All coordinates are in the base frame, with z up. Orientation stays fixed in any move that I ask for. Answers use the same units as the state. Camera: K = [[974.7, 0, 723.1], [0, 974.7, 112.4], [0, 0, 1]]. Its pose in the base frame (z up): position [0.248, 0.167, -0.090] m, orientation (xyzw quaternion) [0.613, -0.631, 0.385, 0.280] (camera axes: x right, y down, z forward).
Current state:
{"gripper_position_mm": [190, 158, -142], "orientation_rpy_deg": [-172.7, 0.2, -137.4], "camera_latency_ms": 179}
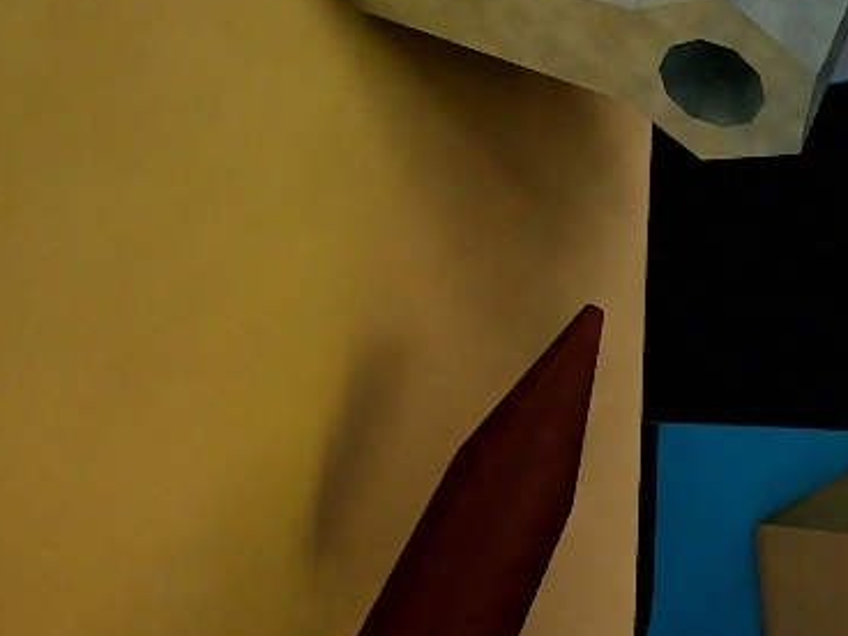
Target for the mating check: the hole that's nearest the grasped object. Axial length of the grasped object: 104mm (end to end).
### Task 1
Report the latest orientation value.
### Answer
[-172.7, 0.2, -137.4]
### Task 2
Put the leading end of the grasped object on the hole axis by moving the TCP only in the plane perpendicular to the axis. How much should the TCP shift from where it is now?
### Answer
[1, 1, 1]
